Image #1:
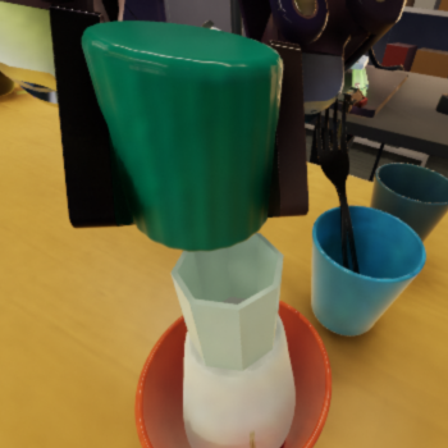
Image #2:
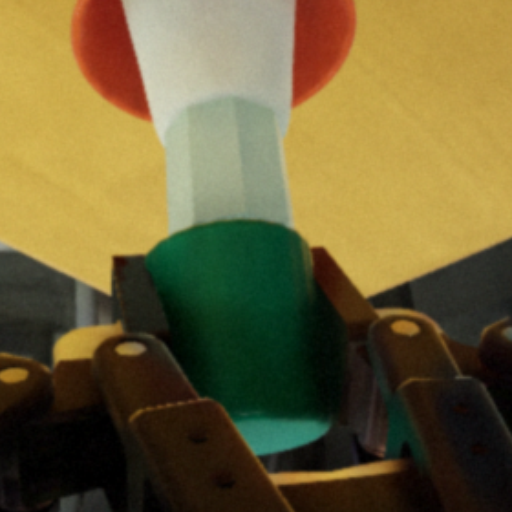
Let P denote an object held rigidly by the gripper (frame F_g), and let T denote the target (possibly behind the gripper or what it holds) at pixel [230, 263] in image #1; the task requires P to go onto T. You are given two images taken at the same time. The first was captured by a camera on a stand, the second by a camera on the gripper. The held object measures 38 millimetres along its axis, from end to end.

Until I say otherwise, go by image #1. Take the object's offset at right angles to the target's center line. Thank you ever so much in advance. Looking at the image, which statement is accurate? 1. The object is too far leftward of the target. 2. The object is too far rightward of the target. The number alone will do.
1

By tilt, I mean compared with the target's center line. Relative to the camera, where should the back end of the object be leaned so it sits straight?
Away from the camera

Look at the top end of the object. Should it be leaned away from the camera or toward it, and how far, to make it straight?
Away from the camera, 3 degrees

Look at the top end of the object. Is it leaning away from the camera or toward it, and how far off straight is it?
Toward the camera, 3 degrees

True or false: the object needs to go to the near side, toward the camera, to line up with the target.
True

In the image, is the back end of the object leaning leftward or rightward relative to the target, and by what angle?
Rightward, 2°

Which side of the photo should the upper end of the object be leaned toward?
The left.
